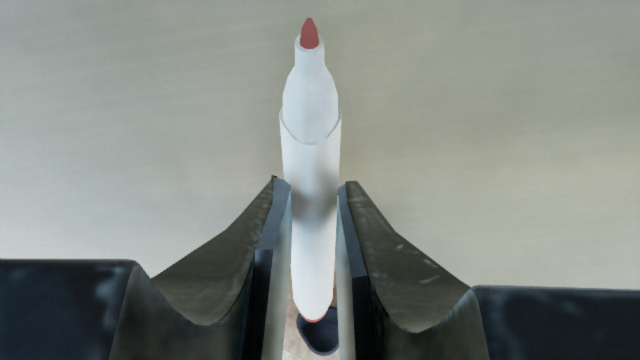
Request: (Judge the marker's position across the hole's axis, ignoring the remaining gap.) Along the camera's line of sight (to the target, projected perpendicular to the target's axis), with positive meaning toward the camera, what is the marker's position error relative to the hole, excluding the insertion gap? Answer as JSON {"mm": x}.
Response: {"mm": -4.7}
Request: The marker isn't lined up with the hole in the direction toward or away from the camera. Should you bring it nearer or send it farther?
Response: Nearer
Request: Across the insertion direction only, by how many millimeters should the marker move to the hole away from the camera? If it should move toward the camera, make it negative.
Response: -4.7 mm
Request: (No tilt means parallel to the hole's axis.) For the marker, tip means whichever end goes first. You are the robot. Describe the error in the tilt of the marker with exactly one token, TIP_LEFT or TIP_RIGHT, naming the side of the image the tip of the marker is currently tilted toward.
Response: TIP_RIGHT
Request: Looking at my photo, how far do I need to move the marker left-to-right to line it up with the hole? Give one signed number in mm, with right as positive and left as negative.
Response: +4.1 mm
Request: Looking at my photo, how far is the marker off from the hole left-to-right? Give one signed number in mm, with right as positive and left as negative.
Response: -4.1 mm
